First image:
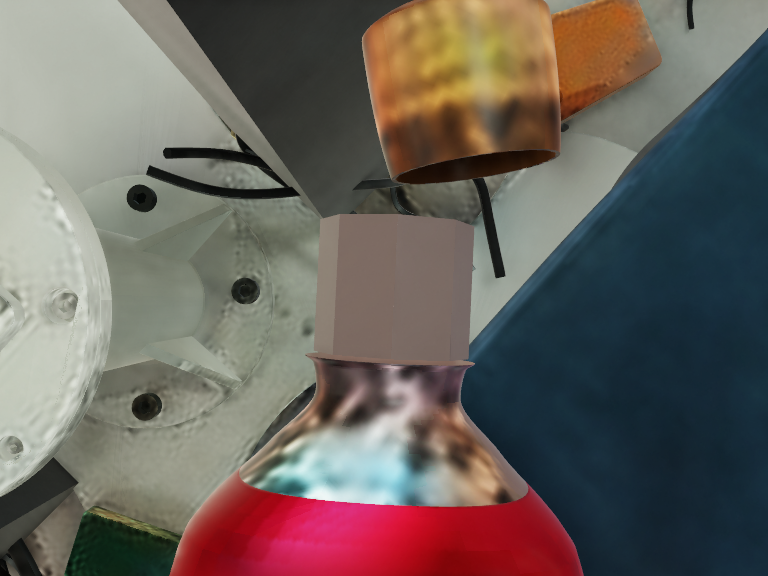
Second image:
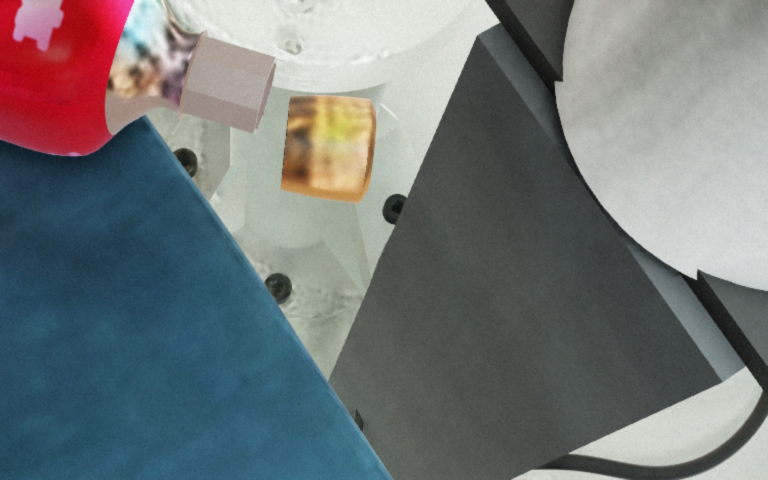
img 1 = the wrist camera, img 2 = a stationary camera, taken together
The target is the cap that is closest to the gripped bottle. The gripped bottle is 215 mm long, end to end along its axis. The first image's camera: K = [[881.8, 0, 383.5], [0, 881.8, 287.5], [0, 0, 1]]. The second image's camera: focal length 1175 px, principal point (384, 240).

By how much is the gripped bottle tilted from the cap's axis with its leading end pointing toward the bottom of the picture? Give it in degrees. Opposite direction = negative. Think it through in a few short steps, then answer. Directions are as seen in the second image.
Leading end at (266, 96)
50 mm back along its center line: (101, 46)
If it were straight, that would be at (94, 76)
The difference has a component of 31.1 px toward the top of the picture
At about 3.45 px/mm, that's 31.1 / 3.45 = 9.0 mm
Its rear end leans asin(9.0 / 50) = 10° that way, so its leading end points toward the bottom of the picture
Final answer: 10
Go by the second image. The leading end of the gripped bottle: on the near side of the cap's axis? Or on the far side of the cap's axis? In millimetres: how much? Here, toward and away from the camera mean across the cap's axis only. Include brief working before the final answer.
The second image: leading end at (266, 96), cap at (285, 142)
The first image: leading end at (397, 222), cap at (475, 167)
Let g be the gap along the axis, d the offset away from the second image's camera, and s the offset downward in the second image
s ≈ -12.9 mm
In the second image it looks 7.1 mm out along the axis: 1.0 g + 0.01 d = 7.1
In the first image it looks -13.6 mm across the axis (right is positive): -0.5 d + 0.86 s = -13.6
Solving: g = 7.0 mm, d = 5.0 mm
Final answer: 5.0 mm to the far side
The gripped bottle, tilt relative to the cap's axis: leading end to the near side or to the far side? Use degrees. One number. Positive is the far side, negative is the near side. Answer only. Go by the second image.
-4
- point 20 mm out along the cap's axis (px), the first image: (492, 289)
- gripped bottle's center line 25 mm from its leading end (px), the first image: (389, 376)
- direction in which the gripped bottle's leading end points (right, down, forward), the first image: [0.05, -1.00, 0.02]
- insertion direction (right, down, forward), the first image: [-0.14, -0.99, 0.02]
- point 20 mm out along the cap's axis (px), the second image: (216, 135)
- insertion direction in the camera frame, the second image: [0.99, 0.10, 0.10]
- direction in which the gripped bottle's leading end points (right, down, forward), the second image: [0.96, 0.29, 0.04]
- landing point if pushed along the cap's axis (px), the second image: (289, 99)
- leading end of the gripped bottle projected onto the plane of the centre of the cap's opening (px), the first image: (391, 179)
